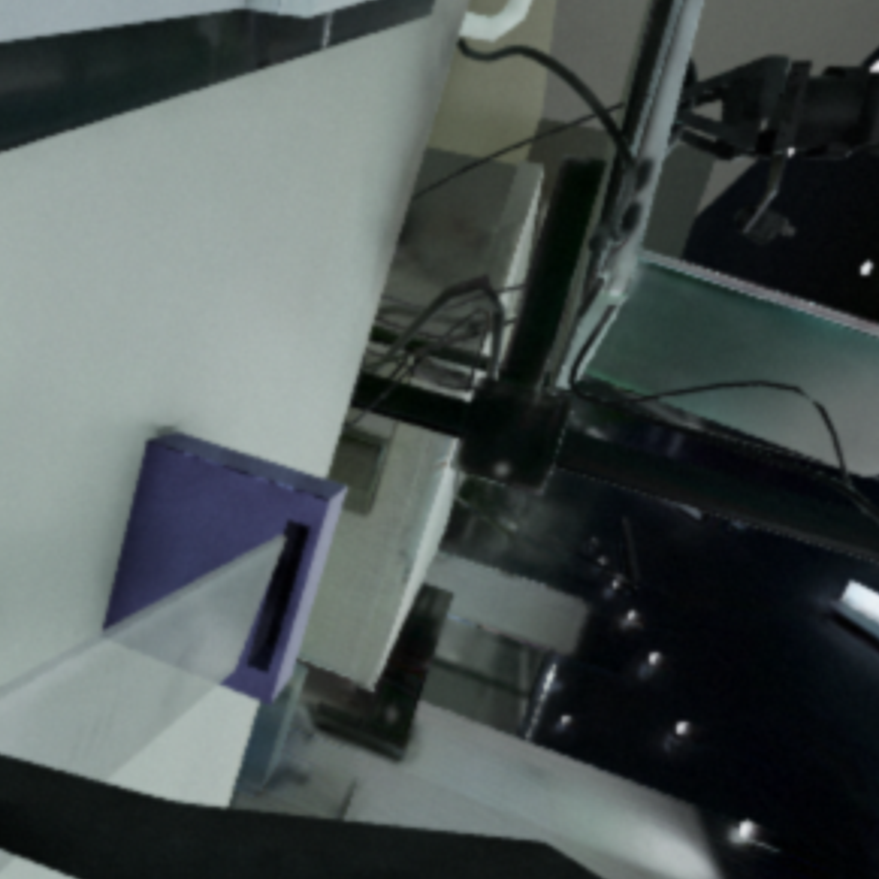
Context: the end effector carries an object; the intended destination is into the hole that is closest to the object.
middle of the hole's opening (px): [277, 597]
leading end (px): [256, 604]
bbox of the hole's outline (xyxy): [246, 519, 310, 673]
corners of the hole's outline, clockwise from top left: [287, 519], [310, 527], [268, 673], [246, 665]
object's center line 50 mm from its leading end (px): [181, 657]
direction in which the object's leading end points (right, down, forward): [0.38, -0.12, 0.92]
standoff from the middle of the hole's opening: 17.0 mm
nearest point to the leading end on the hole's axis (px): [261, 614]
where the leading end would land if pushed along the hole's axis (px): [272, 588]
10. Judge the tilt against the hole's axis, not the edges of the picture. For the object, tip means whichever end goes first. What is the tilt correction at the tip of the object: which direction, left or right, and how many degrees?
Left, 4°
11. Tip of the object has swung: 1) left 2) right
2
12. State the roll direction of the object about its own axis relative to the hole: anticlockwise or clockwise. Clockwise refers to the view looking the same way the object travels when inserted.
clockwise
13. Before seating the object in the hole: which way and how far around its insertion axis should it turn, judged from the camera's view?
counterclockwise 6°
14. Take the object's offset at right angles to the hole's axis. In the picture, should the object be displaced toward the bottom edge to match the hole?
Yes
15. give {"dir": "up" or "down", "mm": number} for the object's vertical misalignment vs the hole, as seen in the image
{"dir": "up", "mm": 2.7}
